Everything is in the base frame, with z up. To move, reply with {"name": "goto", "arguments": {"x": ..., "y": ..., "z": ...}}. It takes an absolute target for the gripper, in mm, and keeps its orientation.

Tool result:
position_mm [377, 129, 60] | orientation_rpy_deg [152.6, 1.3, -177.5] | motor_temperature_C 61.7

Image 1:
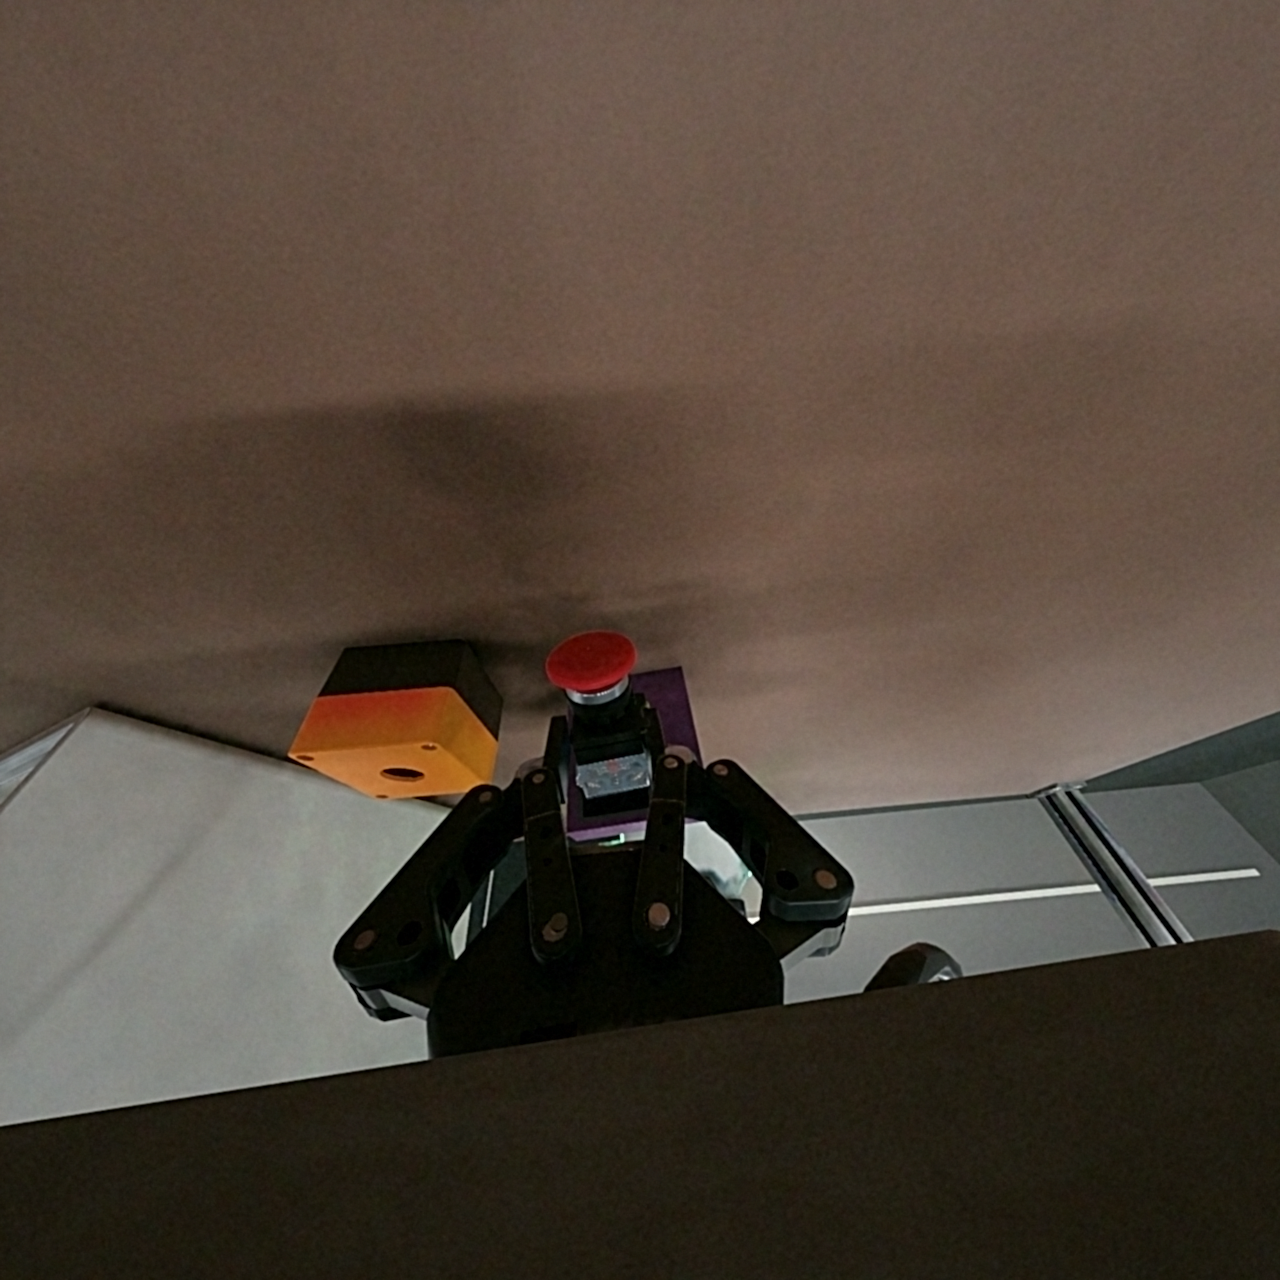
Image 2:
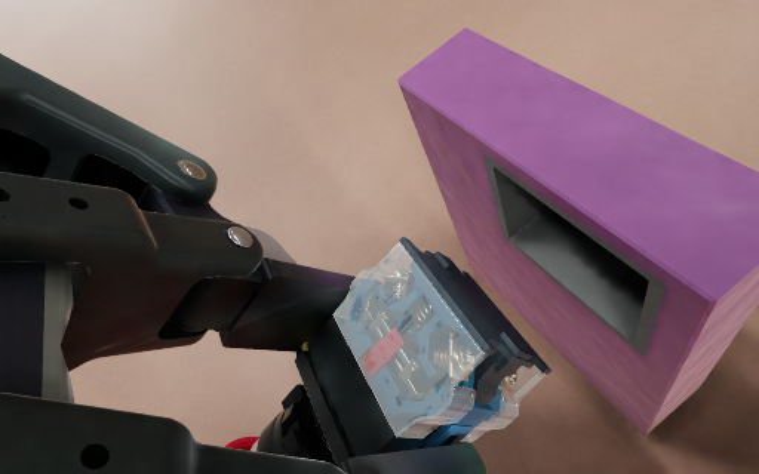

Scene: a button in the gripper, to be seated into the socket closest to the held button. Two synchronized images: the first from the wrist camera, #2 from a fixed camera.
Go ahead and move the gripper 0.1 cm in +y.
{"name": "goto", "arguments": {"x": 377, "y": 130, "z": 60}}
